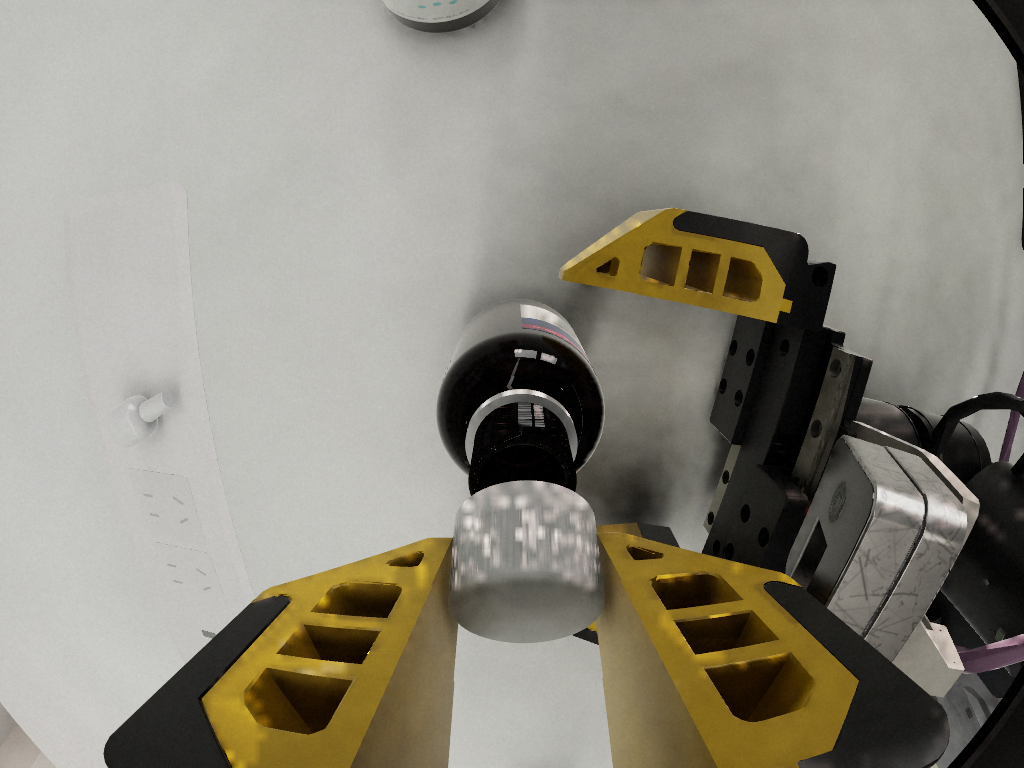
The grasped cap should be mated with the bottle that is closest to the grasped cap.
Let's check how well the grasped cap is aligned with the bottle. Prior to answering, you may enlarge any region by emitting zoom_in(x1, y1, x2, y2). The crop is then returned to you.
zoom_in(380, 340, 710, 670)
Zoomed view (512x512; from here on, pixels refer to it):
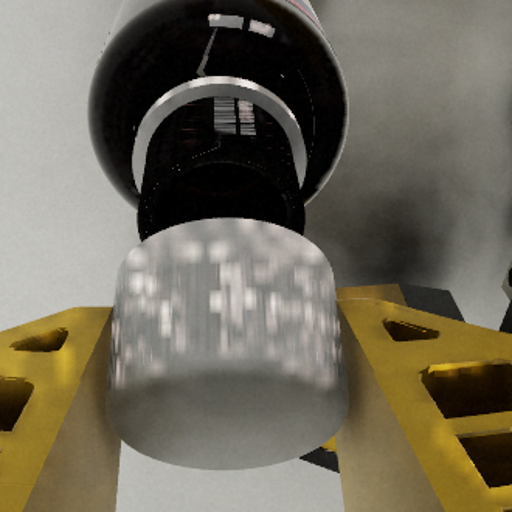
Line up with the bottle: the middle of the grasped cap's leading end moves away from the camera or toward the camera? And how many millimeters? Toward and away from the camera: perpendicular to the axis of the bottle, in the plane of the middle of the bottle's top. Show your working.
Leading end at (224, 289), bottle at (221, 222)
Gap along the axis ≈ 12.1 mm
Pushed straight on, it lands at (222, 239)
Its miss has a component of 17.0 px away from the camera
Scale that way ≈ 6.17 px/mm
Offset = 17.0 / 6.17 = 2.8 mm
Answer: 2.8 mm toward
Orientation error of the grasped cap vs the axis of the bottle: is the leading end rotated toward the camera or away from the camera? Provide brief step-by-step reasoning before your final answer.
If it were straight, the grasped cap would be seen about 35° from end-on
It's seen about 53° from end-on
Its back end leans 53 - 35 = 18° away from the camera, so its leading end points toward the camera
Answer: toward
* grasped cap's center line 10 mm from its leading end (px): (226, 355)
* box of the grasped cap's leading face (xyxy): [115, 216, 333, 347]
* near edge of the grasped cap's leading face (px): (222, 216)
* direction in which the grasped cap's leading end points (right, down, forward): [0.00, -0.60, 0.80]
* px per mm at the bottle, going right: 7.3
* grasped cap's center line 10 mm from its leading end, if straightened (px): (226, 338)
